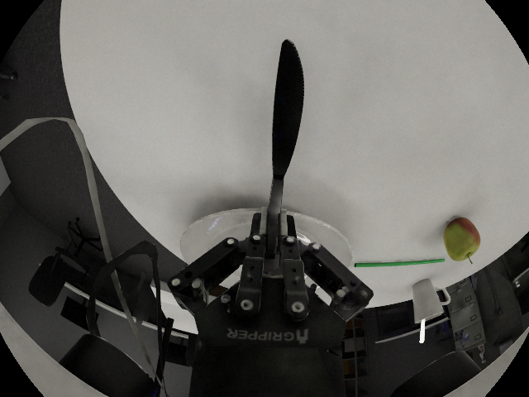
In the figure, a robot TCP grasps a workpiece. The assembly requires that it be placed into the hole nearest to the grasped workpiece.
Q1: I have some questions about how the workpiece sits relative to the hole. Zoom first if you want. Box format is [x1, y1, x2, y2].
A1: [220, 180, 320, 280]
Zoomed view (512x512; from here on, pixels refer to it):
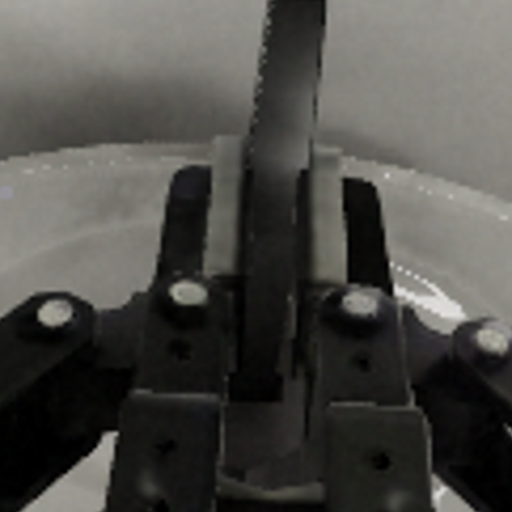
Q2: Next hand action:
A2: It's lined up and straight, so guide it straight in.
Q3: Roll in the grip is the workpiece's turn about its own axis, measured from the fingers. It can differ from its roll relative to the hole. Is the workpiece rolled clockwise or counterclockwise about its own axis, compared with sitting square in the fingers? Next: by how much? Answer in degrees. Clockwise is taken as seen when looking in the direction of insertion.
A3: Counterclockwise, 2°
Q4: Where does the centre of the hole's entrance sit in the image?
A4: (246, 386)
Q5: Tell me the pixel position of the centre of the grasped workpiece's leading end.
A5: (247, 384)
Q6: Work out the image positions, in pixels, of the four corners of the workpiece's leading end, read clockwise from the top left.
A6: (222, 377), (272, 379), (272, 390), (222, 389)
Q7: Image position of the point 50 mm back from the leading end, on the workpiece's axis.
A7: (265, 249)
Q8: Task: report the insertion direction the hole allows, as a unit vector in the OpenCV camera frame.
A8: [-0.07, 0.71, 0.70]
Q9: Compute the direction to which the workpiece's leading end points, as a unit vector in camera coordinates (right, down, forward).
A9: [-0.05, 0.71, 0.70]
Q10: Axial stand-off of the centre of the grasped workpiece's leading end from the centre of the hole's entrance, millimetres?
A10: 2 mm
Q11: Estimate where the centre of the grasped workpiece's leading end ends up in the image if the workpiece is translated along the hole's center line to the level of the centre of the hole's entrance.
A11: (246, 388)
